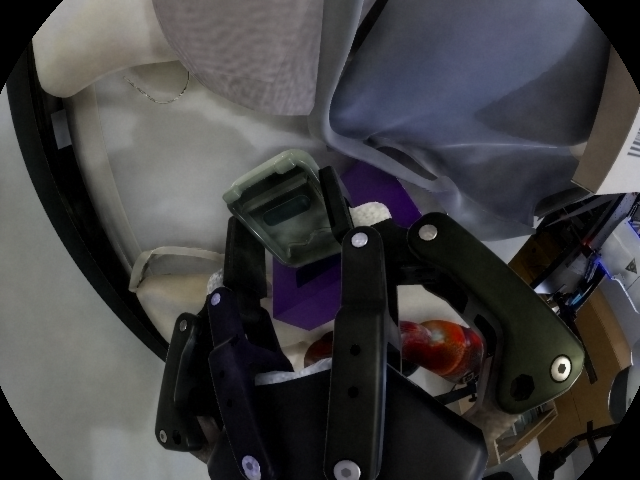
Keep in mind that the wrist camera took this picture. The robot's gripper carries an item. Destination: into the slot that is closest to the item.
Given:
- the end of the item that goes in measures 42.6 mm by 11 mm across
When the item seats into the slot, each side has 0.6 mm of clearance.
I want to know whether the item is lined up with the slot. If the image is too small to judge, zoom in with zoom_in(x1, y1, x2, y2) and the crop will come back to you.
zoom_in(180, 110, 410, 340)
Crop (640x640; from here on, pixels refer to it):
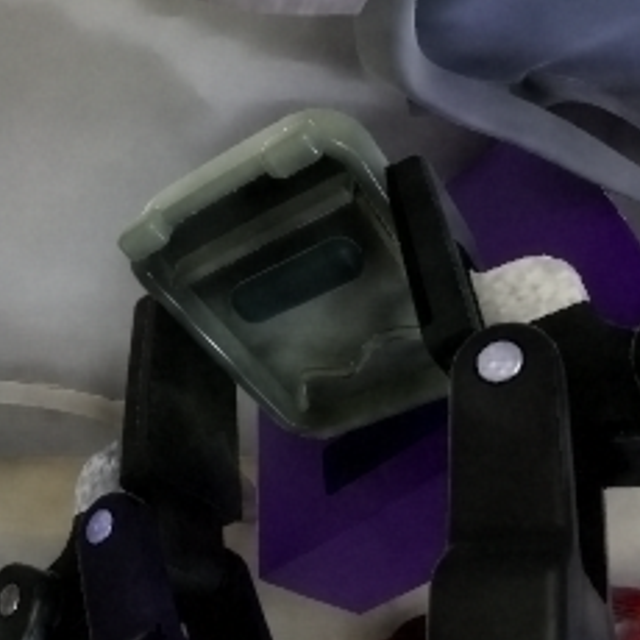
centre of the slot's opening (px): (404, 421)

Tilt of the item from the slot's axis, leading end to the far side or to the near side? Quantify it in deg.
3.3 degrees to the far side

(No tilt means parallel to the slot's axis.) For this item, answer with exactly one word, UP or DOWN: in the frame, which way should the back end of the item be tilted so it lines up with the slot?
DOWN

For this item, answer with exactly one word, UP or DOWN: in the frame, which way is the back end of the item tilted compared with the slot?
UP
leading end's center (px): (398, 395)

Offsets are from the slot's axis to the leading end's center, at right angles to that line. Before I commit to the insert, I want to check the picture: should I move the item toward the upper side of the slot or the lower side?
Move it toward the lower side in the picture.
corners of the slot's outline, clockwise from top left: (321, 450), (488, 337), (505, 385), (325, 498)

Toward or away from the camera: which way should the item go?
Toward the camera

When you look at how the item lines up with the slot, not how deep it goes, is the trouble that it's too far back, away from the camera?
Yes
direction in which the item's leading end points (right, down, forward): [0.48, 0.63, 0.61]
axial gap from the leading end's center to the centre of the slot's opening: 0.3 cm
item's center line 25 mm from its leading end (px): (328, 306)

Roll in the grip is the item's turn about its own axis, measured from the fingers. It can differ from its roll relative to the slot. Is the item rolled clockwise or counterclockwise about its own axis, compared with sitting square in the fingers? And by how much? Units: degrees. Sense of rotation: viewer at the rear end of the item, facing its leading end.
5.2 degrees clockwise
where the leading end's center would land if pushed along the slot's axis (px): (409, 403)

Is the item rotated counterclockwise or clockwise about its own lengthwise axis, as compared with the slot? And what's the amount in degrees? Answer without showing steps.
4.8 degrees clockwise

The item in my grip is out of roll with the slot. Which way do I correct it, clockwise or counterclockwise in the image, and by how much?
Counterclockwise, by 4.8°.
